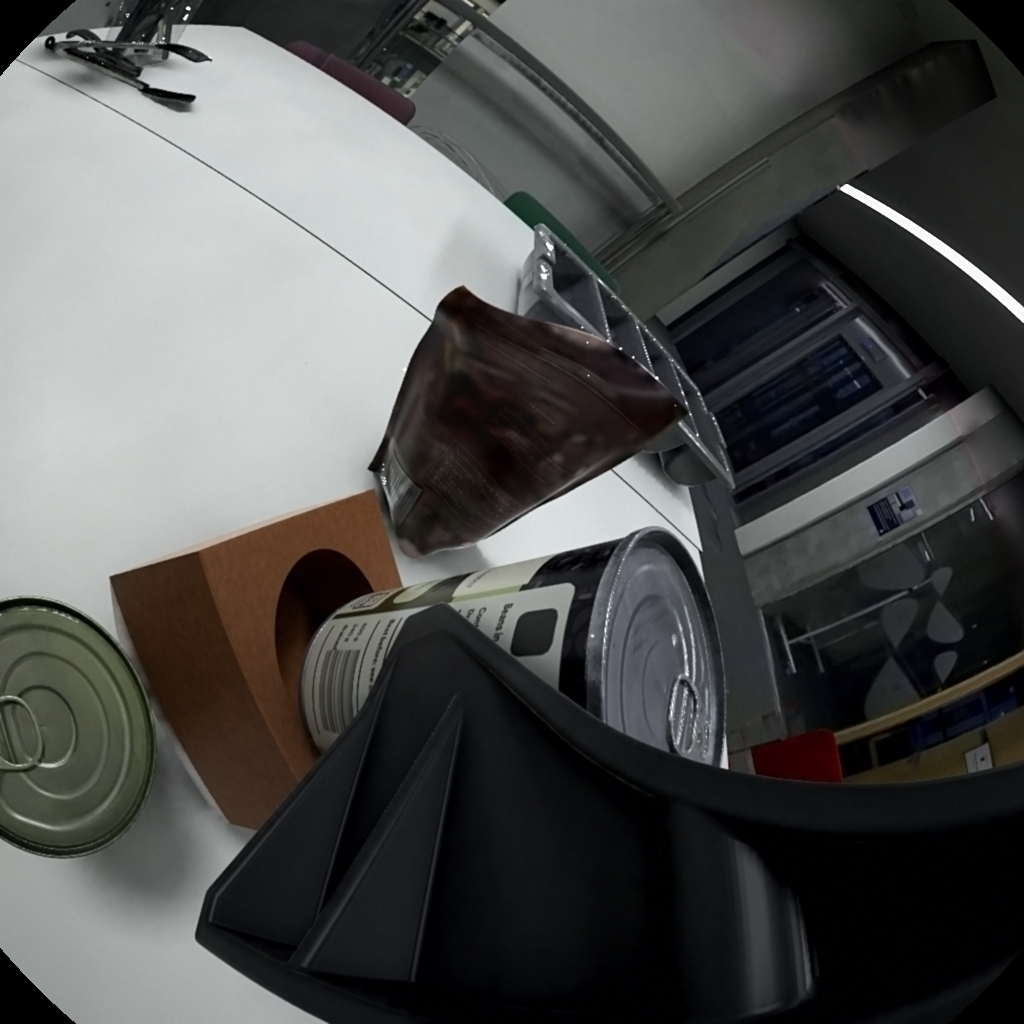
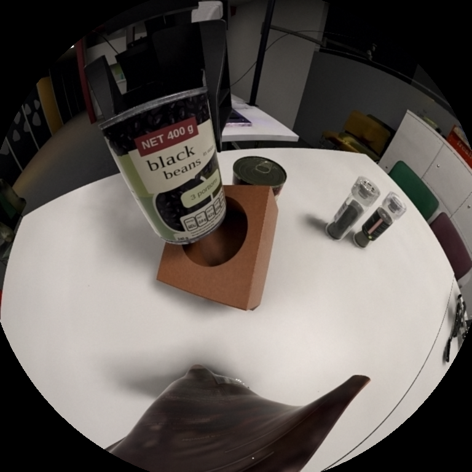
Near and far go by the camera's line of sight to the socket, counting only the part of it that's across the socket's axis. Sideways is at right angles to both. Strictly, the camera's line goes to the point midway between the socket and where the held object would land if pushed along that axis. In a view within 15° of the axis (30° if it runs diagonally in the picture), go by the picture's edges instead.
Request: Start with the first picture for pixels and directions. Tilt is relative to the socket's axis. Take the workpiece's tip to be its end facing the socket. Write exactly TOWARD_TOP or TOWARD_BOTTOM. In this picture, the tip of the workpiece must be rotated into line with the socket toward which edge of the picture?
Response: TOWARD_BOTTOM
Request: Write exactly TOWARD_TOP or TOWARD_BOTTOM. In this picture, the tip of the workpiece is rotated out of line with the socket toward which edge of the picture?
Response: TOWARD_TOP
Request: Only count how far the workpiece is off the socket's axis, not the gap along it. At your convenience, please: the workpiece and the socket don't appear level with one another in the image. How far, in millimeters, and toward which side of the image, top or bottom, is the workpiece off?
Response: Toward the bottom, 19.2 mm
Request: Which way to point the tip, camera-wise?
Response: Toward the camera.
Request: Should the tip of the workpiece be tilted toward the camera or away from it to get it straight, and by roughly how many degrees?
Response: Toward the camera, 25°
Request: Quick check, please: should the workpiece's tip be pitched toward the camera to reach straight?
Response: Yes
